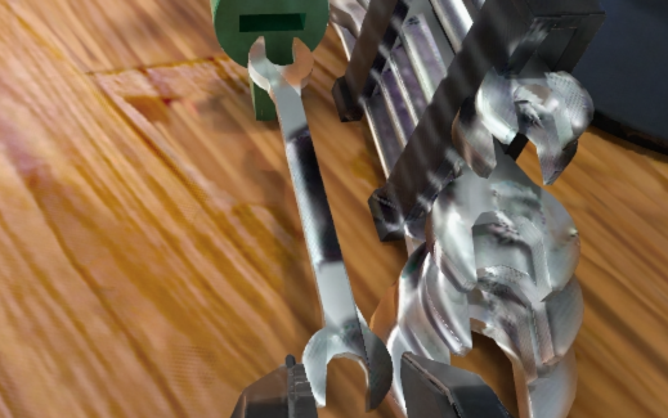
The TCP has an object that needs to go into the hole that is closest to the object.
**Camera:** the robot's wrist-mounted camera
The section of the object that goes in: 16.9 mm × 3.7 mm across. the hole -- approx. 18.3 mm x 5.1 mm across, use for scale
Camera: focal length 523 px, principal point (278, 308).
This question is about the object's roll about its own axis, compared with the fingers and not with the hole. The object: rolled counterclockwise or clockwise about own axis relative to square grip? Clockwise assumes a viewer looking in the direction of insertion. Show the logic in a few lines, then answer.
Across its leading end, its midline runs from (254, 42) to (297, 41)
Square in the fingers, that would run from (254, 45) to (298, 38)
So it's rolled about 9° clockwise
=> clockwise
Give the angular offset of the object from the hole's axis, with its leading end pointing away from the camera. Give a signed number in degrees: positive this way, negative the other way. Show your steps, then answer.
Leading end at (276, 41)
50 mm back along its center line: (311, 200)
If it were straight, that would be at (309, 188)
The difference has a component of 13.4 px farther from the camera
At about 2.68 px/mm, that's 13.4 / 2.68 = 5.0 mm
Its tail end leans asin(5.0 / 50) = 6° that way, so its leading end points closer to the camera
=> -6
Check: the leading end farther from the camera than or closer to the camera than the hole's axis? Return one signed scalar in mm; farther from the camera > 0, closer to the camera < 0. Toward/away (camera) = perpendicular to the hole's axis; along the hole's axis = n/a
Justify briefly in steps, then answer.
Leading end at (276, 41), hole at (272, 22)
Gap along the axis ≈ 7.9 mm
Pushed straight in, it lands at (272, 22)
Its miss has a component of 0.4 px closer to the camera
Scale that way ≈ 3.35 px/mm
Offset = 0.4 / 3.35 = 0.1 mm
=> -0.1
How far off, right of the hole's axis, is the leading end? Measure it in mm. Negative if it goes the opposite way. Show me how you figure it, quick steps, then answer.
Leading end at (276, 41), hole at (272, 22)
Gap along the axis ≈ 7.9 mm
Pushed straight in, it lands at (272, 22)
Its miss has a component of 0.4 px left
Scale that way ≈ 3.67 px/mm
Offset = 0.4 / 3.67 = 0.1 mm
=> -0.1
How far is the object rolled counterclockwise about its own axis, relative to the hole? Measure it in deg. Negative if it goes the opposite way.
-2
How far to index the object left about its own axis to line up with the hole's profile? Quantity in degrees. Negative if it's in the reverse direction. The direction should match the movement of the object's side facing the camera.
2
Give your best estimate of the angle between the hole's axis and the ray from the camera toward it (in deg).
36°
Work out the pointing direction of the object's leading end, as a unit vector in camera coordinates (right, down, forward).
[-0.17, -0.92, 0.35]
